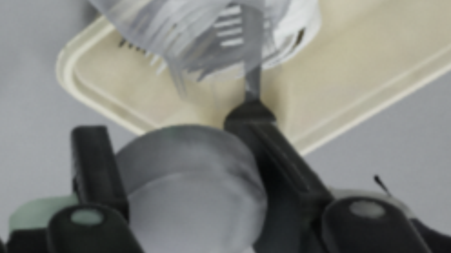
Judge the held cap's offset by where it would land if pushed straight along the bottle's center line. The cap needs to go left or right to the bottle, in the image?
Right

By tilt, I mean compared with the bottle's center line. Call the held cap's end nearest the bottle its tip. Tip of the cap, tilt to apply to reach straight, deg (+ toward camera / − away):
5°
